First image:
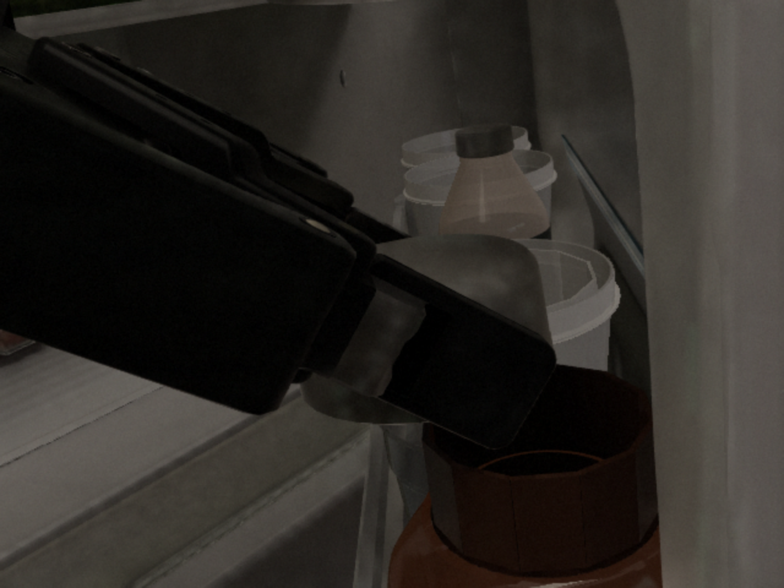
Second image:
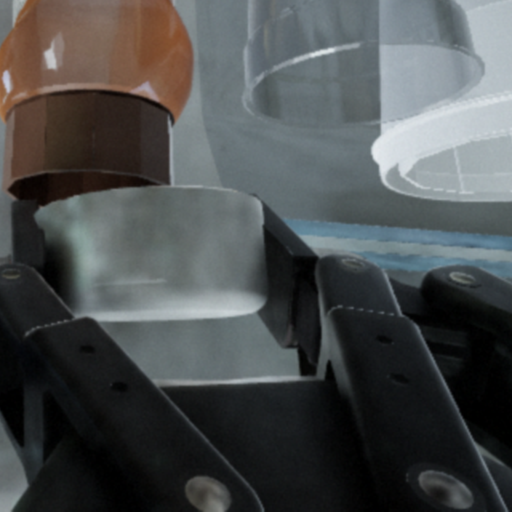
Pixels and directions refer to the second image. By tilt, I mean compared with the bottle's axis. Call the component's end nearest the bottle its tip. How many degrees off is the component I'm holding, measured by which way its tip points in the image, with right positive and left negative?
-4°
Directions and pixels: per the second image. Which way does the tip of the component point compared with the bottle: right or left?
Left
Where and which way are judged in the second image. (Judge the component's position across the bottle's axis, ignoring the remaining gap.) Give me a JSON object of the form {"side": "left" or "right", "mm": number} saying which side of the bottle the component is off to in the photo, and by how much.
{"side": "right", "mm": 15}
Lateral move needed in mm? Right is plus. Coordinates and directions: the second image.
-15 mm
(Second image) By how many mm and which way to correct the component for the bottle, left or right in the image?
15 mm left
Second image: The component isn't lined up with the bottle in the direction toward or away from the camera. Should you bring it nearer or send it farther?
Farther
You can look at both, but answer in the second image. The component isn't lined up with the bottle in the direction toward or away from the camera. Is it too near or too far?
Too near
